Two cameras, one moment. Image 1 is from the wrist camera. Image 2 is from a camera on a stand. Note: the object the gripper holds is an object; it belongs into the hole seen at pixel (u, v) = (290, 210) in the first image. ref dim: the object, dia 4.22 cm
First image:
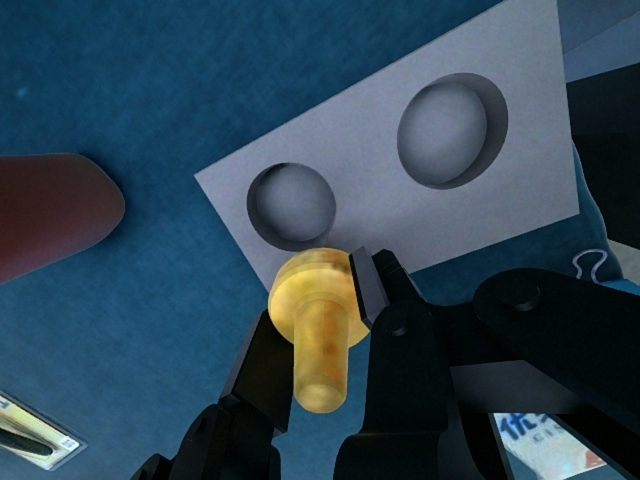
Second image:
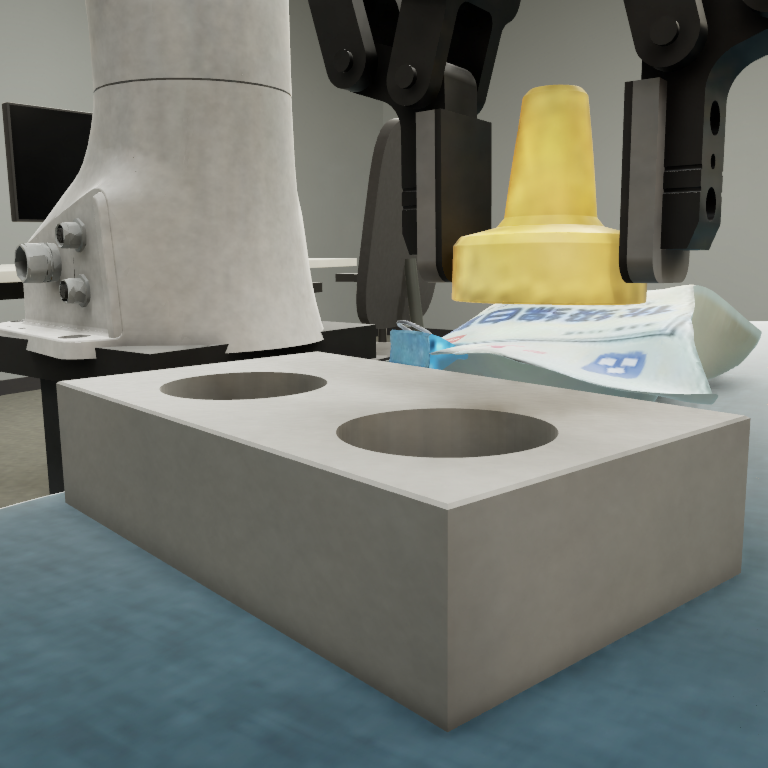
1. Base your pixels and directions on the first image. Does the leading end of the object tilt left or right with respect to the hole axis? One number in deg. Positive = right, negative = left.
-1
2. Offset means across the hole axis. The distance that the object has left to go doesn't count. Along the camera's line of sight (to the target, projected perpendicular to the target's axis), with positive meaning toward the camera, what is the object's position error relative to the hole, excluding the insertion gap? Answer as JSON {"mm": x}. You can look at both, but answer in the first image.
{"mm": -23.1}
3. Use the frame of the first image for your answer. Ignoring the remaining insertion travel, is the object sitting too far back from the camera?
Yes.
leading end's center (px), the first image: (323, 291)
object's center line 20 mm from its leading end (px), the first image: (321, 324)
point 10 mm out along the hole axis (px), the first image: (286, 215)
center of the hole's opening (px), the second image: (446, 429)
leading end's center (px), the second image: (547, 303)
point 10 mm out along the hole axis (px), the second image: (446, 379)
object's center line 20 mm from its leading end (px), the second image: (548, 210)
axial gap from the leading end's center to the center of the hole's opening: 22.7 mm
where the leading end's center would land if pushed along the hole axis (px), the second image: (545, 404)
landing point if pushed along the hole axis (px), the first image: (325, 266)
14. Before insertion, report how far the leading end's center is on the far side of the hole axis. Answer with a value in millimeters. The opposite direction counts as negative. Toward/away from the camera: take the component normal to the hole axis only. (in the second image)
27.1
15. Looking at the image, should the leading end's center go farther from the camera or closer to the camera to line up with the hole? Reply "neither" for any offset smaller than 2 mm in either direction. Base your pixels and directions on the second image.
closer
